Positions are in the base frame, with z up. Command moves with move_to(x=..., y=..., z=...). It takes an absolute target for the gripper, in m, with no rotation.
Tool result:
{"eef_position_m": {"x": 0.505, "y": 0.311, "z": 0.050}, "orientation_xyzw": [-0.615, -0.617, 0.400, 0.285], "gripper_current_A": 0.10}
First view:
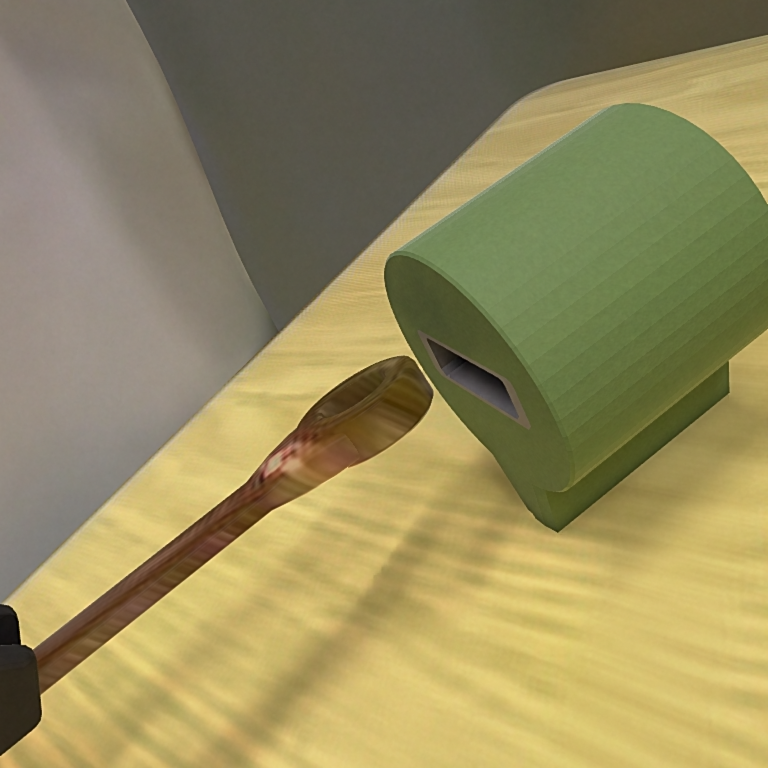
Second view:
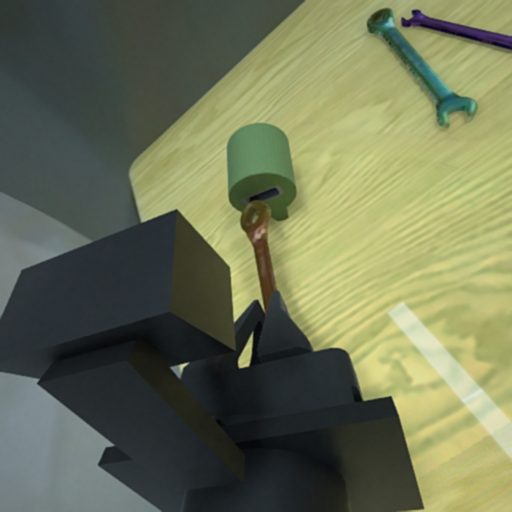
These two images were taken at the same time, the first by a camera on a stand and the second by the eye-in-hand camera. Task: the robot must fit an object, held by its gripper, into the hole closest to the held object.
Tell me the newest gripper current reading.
0.10 A
